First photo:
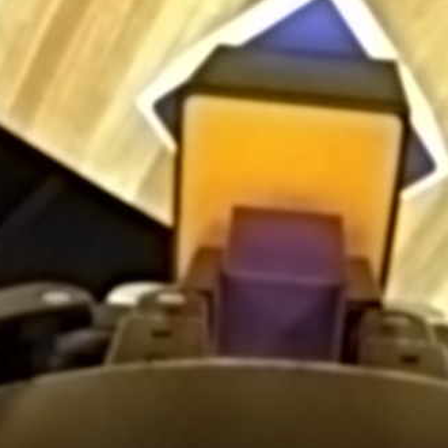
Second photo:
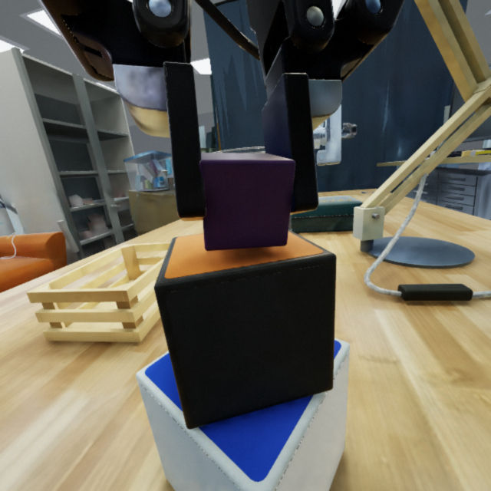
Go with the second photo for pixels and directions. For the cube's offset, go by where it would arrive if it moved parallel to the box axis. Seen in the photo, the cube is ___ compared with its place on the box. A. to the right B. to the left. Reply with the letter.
A
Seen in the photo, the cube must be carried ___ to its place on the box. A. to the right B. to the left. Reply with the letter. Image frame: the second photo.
B
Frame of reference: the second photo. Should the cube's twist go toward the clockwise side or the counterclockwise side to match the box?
counterclockwise
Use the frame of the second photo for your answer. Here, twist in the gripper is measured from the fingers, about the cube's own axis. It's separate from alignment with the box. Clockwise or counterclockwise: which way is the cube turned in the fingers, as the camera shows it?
clockwise
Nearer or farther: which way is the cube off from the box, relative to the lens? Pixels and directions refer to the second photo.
Nearer
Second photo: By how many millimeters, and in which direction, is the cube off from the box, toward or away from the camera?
8.8 mm toward the camera
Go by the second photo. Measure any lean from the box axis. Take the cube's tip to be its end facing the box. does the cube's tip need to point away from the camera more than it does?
no
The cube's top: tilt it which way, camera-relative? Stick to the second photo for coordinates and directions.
Away from the camera.
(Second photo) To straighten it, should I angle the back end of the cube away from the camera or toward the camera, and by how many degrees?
Away from the camera, 9 degrees
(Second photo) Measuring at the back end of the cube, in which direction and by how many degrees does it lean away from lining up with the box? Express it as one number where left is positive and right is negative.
-6°
